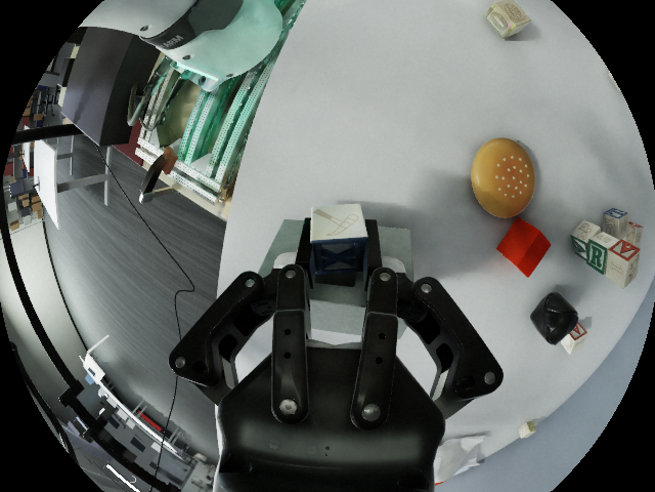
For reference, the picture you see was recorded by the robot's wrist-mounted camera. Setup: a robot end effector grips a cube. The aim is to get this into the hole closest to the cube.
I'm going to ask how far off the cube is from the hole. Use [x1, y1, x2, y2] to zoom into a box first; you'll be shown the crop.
[260, 210, 390, 340]
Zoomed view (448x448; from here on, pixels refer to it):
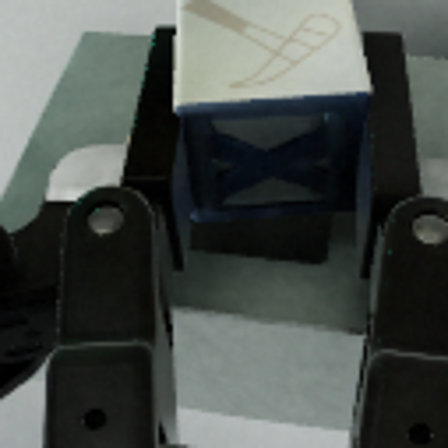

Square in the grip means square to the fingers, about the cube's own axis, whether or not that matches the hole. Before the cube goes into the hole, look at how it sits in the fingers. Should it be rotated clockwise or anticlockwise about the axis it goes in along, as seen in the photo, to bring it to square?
It should be rotated clockwise.

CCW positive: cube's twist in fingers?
+6°

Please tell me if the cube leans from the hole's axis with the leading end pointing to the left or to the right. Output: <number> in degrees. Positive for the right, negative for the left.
-1

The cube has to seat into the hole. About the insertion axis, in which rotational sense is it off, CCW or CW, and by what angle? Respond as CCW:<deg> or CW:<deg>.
CCW:13

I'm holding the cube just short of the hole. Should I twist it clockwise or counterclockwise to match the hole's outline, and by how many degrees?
Clockwise, 13 degrees.

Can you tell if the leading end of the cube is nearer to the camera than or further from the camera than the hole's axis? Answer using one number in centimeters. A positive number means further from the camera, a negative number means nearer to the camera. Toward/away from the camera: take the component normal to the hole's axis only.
0.5

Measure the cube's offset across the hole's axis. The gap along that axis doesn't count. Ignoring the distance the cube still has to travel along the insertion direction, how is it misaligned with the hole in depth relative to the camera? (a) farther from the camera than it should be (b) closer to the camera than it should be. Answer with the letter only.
a
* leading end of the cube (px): [271, 155]
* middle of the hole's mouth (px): [250, 184]
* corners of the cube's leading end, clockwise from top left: [192, 102], [340, 93], [362, 214], [192, 225]
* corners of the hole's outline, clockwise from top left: [187, 114], [345, 129], [325, 266], [145, 244]
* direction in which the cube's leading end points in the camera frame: [0.05, 0.69, 0.72]
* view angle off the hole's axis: 40°
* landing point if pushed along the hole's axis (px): [271, 162]
